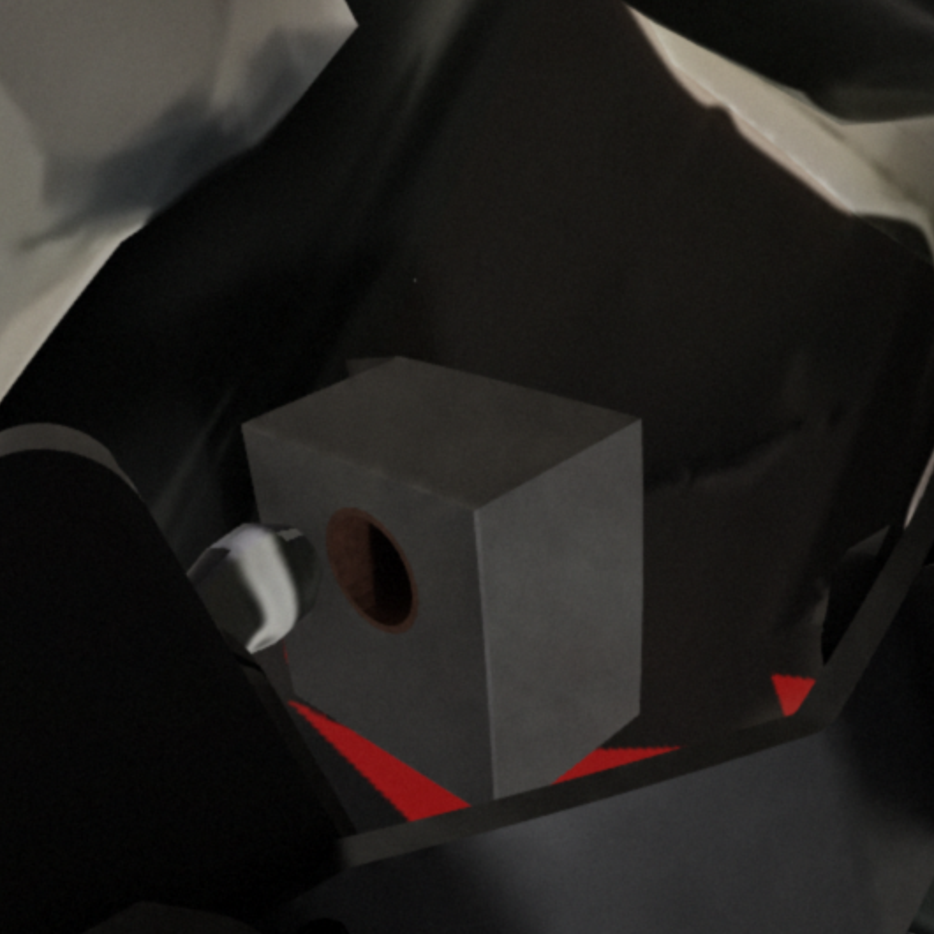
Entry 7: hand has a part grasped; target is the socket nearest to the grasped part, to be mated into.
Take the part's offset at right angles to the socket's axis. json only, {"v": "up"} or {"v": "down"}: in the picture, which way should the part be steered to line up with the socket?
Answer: {"v": "down"}
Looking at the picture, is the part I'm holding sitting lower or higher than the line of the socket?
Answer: higher
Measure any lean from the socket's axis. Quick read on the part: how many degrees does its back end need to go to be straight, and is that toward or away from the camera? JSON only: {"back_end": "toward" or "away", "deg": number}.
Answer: {"back_end": "away", "deg": 6}
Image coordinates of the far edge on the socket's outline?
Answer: (343,584)
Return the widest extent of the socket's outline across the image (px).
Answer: 122 px
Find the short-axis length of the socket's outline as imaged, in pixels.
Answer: 64 px
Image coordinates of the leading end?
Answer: (292,556)
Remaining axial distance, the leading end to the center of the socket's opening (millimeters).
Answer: 12.5 mm
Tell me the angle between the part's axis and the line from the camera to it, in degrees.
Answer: 56°
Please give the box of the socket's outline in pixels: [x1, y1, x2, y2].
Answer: [331, 515, 412, 626]
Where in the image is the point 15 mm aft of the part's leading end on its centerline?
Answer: (235,600)
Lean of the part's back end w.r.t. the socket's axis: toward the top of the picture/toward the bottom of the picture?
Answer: down
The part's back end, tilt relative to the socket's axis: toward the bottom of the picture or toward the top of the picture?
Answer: down
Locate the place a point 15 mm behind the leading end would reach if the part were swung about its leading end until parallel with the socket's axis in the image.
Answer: (225,591)
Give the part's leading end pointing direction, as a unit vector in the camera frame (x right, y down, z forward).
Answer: [0.68, -0.53, 0.50]
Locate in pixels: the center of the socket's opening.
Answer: (370,571)
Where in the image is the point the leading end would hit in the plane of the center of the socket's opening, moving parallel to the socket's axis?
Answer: (345,528)
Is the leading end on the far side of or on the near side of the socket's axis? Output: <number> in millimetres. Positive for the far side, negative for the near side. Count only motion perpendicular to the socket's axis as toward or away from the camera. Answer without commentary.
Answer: 0.6
